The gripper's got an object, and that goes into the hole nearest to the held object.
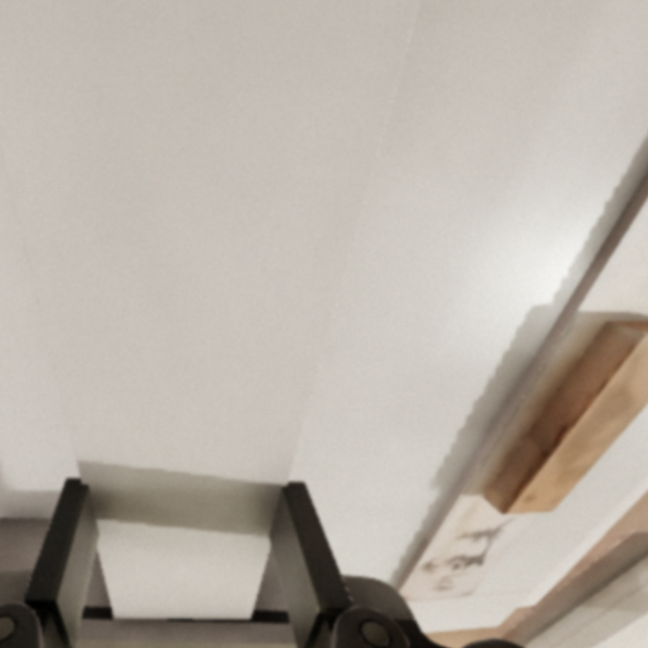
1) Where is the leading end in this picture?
(182, 612)

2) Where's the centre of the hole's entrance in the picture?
(235, 616)

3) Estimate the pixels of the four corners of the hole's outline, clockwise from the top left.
(167, 608), (302, 611), (306, 624), (167, 621)

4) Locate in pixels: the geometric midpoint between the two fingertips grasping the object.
(183, 497)

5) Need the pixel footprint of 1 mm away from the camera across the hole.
2.3

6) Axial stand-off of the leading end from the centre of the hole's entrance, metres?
0.0009 m

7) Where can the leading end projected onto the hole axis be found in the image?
(235, 614)

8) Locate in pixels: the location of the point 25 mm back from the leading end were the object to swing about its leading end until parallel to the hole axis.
(183, 574)

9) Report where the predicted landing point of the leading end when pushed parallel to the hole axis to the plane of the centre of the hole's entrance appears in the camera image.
(182, 614)

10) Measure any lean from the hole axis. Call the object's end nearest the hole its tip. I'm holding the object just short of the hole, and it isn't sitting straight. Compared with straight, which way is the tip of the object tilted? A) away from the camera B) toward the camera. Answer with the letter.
A

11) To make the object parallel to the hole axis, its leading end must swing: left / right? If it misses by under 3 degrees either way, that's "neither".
neither

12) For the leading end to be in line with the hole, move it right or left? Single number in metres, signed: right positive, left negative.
0.0212

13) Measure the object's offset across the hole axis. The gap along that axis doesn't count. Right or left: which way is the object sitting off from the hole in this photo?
left
